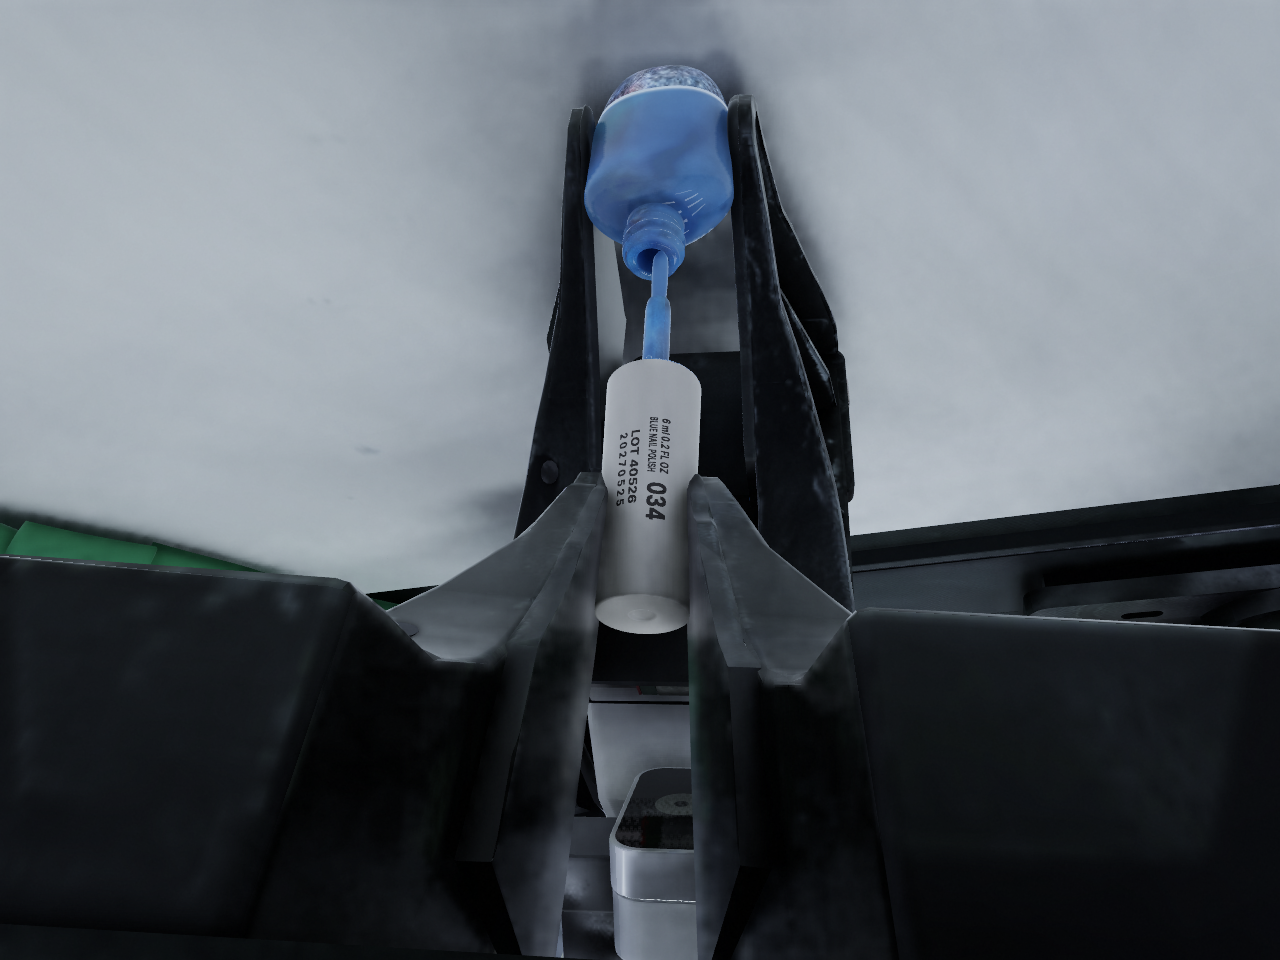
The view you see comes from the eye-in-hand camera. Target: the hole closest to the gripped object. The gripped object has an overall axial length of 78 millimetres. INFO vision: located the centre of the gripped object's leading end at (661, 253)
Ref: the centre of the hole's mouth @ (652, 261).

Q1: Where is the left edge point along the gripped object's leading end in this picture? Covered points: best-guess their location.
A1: (654, 252)

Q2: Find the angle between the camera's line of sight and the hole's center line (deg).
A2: 42 degrees

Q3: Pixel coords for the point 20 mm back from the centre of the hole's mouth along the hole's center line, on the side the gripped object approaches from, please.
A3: (646, 335)

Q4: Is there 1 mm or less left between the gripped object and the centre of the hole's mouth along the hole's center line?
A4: Yes

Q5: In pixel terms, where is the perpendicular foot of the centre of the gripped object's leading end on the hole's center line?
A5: (652, 262)

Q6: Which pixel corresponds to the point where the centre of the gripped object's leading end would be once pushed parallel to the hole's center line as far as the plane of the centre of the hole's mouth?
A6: (661, 252)

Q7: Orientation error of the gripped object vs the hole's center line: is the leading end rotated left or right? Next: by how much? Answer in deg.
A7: Left, 1 degree

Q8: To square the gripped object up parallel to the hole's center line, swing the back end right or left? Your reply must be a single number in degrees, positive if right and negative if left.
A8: -1

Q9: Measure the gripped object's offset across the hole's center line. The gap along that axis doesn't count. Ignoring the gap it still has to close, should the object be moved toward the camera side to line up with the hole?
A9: No

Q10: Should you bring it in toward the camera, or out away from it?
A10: Out away from it

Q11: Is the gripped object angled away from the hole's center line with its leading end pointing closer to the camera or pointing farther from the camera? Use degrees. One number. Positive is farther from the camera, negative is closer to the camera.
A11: -1
